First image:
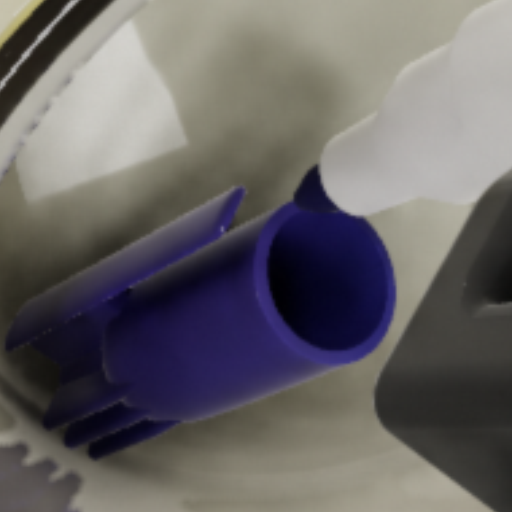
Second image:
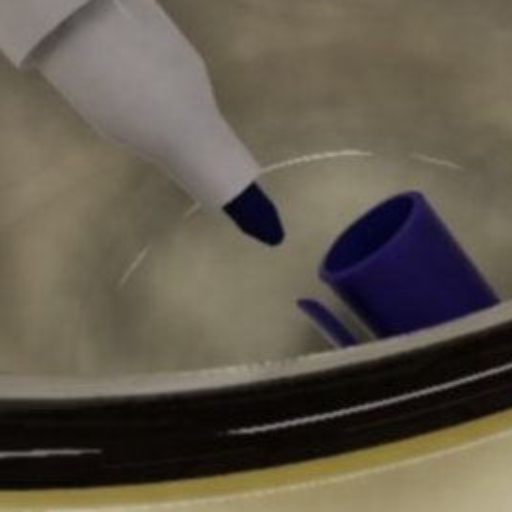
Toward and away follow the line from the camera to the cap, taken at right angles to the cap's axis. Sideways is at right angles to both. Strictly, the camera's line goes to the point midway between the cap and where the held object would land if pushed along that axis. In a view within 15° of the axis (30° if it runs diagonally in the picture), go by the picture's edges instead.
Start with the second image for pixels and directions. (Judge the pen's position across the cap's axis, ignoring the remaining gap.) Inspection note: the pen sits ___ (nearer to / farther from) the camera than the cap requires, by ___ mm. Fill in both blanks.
Nearer to, 3.3 mm
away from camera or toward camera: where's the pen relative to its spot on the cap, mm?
toward camera, 3.3 mm
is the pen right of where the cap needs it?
no
